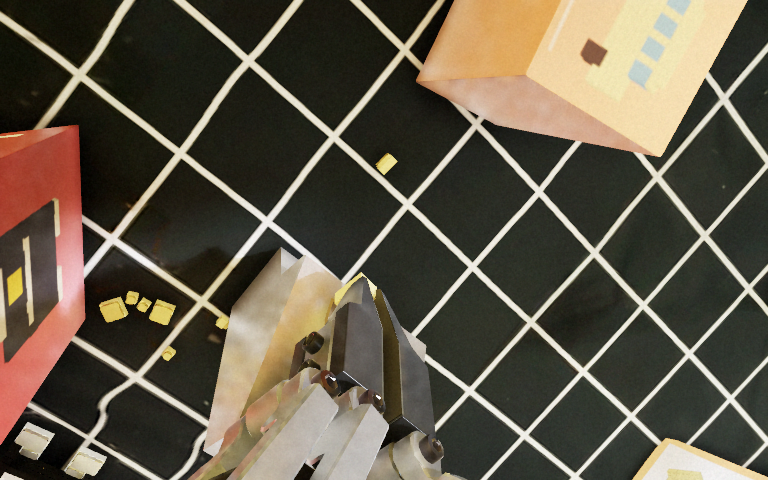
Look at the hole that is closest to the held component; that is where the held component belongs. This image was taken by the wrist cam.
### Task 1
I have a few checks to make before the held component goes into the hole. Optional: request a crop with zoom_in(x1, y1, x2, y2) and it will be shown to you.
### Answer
zoom_in(290, 260, 390, 360)
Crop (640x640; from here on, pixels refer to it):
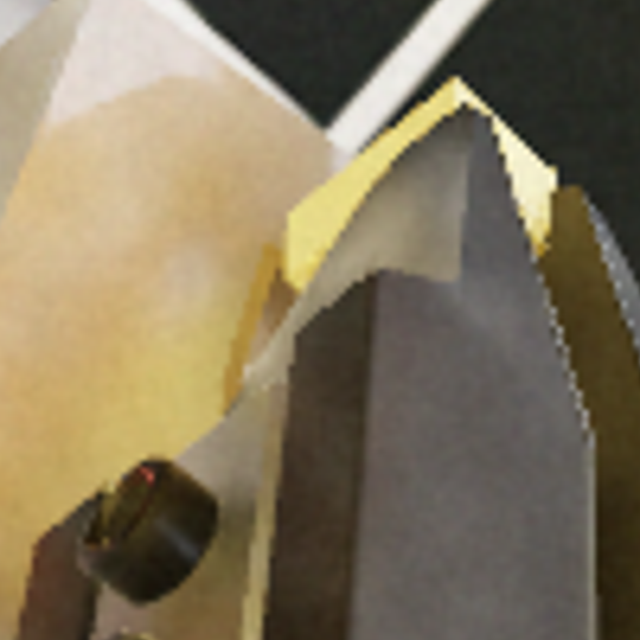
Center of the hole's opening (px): [329, 387]
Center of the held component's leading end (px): [338, 300]
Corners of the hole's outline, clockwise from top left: [277, 264], [420, 369], [382, 514], [232, 406]
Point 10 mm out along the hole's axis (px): [453, 299]
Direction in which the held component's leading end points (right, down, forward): [-0.75, 0.61, 0.24]

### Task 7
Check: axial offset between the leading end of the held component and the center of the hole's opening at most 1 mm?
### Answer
No
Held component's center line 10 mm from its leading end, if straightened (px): [464, 208]
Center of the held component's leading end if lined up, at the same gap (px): [382, 349]

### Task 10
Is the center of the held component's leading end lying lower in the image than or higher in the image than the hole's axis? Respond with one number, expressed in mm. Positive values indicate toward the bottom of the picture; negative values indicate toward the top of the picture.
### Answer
-3.4

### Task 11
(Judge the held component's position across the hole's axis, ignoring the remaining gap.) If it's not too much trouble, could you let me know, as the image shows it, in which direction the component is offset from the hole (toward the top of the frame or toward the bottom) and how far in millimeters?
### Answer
Toward the top of the frame, 3.4 mm

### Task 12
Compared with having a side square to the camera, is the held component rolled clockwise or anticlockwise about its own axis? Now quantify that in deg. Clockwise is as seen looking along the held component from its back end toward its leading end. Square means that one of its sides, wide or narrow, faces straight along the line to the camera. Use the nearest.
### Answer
Anticlockwise, 24.8°

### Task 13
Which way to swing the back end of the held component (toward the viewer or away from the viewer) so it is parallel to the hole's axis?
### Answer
Toward

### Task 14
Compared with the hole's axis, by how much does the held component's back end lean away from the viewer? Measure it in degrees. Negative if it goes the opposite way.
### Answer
18.3

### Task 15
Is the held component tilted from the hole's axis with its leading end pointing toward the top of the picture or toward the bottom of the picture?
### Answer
Down

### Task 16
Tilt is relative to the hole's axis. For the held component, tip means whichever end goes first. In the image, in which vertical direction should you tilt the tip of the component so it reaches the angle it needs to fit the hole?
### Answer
Up
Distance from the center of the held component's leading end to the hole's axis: 3.4 mm
